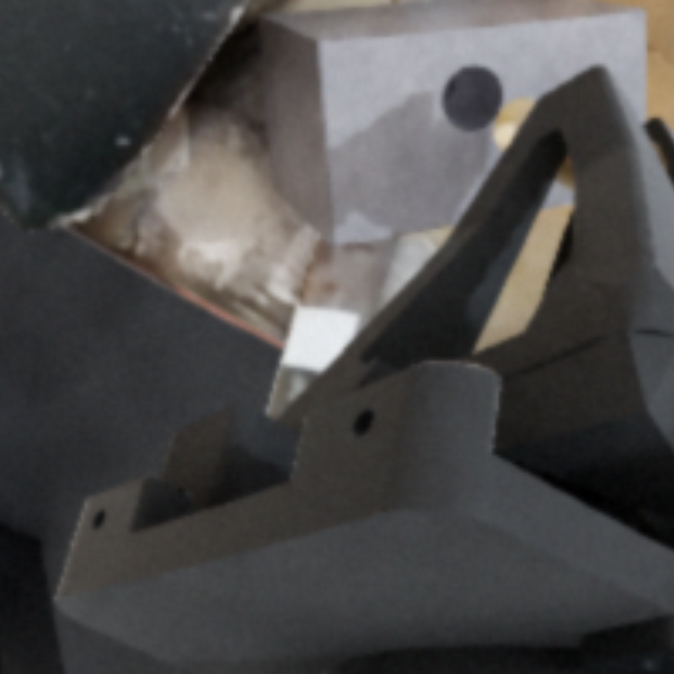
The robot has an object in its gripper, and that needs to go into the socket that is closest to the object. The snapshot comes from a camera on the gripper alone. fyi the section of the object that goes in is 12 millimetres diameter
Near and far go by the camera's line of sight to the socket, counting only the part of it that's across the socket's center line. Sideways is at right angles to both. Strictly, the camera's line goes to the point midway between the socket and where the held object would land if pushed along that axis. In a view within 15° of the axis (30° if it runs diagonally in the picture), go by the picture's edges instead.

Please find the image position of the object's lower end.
(519, 127)

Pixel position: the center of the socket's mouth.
(472, 98)

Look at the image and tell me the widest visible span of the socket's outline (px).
67 px

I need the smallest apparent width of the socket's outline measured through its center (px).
60 px

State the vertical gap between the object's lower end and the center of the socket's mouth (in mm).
13.7 mm

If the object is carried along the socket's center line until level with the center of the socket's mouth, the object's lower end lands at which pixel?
(487, 113)

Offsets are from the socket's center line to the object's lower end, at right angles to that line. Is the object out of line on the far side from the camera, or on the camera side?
On the far side from the camera, 4.2 mm.

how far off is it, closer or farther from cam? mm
farther, 4.2 mm

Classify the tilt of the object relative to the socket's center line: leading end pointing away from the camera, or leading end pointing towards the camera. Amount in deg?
Can't tell exactly from this view: probably between 16 degrees towards and 13 degrees away. I'd look again from closer, or from another side.

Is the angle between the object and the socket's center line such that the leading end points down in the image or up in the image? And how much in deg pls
Hard to tell from this view: probably between 5 degrees up and 24 degrees down. A closer look or another angle would help.

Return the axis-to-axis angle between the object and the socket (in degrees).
1 degree
